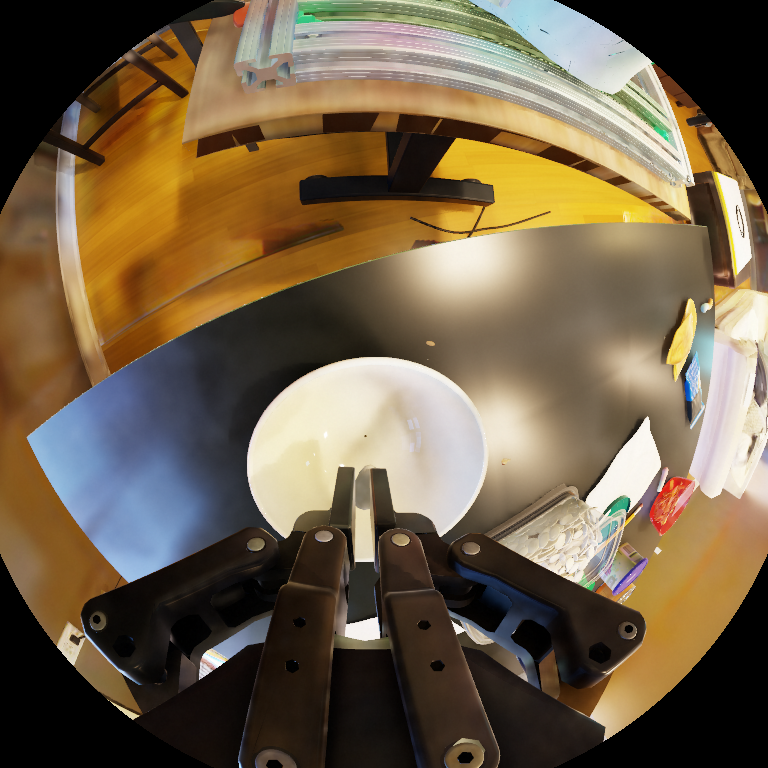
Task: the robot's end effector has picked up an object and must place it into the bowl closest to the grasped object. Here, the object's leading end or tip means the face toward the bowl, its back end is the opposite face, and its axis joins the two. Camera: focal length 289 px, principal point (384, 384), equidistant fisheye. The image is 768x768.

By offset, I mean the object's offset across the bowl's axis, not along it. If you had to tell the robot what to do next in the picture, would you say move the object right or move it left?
I'd say move it right.

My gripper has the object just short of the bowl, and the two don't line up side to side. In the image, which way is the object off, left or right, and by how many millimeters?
Left, 3.2 mm

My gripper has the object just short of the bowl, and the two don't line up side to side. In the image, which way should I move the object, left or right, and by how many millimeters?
Right, 3.2 mm

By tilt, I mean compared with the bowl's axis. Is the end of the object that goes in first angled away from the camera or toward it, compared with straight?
away

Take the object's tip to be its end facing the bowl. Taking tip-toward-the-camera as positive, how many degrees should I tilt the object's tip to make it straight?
16 degrees

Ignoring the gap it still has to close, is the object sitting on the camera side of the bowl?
Yes
